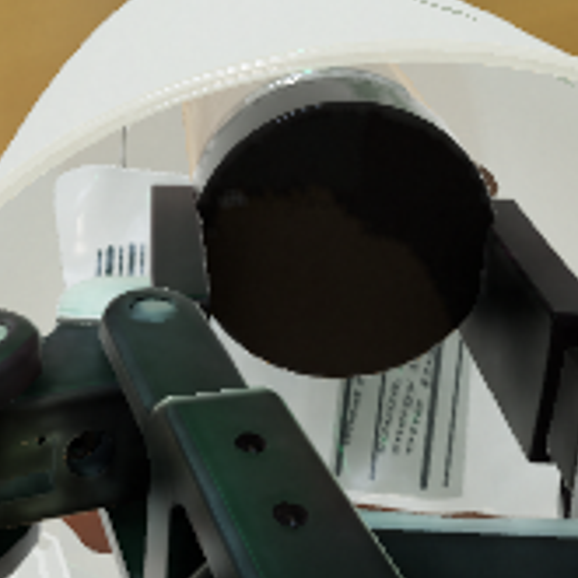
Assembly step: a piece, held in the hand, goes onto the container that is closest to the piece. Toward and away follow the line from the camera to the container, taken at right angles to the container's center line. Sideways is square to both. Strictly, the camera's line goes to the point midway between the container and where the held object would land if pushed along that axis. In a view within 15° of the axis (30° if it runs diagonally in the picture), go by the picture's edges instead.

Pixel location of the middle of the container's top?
(327, 198)

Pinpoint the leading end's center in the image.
(329, 212)

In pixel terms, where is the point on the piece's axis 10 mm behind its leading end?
(340, 240)

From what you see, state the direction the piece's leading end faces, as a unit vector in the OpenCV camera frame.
[0.02, -0.28, 0.96]

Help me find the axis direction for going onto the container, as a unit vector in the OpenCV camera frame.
[0.01, -0.30, 0.95]

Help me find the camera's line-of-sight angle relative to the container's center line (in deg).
26°

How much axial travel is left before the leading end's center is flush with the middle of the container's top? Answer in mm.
4 mm

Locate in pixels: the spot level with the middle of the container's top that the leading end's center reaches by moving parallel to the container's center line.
(325, 201)

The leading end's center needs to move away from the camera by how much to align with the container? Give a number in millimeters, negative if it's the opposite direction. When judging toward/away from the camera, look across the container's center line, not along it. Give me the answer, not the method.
0
